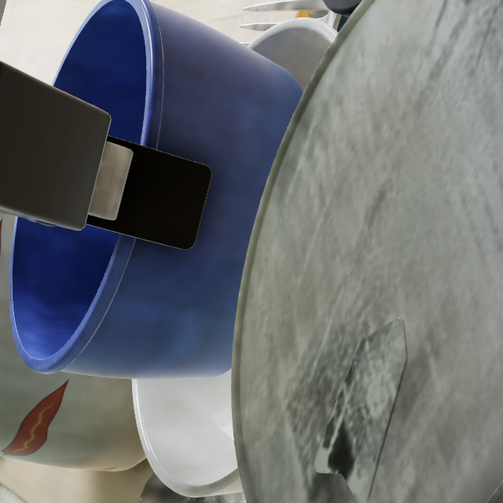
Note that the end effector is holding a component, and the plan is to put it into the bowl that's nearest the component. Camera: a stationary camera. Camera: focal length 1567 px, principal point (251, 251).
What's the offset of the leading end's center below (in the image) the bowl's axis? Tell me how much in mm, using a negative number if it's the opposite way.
-8.7
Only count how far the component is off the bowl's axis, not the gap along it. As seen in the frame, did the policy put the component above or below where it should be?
Above
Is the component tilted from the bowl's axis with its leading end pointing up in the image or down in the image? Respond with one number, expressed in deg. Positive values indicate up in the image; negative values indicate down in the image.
1.0
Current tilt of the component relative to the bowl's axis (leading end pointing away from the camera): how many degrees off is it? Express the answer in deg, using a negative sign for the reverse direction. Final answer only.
0.0
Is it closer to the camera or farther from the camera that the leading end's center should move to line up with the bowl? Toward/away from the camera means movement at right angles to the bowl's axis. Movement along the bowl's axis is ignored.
Farther
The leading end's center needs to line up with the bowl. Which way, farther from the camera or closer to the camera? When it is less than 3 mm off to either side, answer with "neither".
Farther
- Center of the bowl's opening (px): (236, 252)
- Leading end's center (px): (236, 221)
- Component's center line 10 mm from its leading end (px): (205, 213)
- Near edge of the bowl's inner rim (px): (338, 282)
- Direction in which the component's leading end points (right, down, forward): [0.89, 0.22, 0.40]
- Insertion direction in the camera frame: [0.88, 0.23, 0.40]
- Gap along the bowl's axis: 4.9 mm
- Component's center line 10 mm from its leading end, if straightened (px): (205, 213)
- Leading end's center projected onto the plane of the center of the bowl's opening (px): (251, 225)
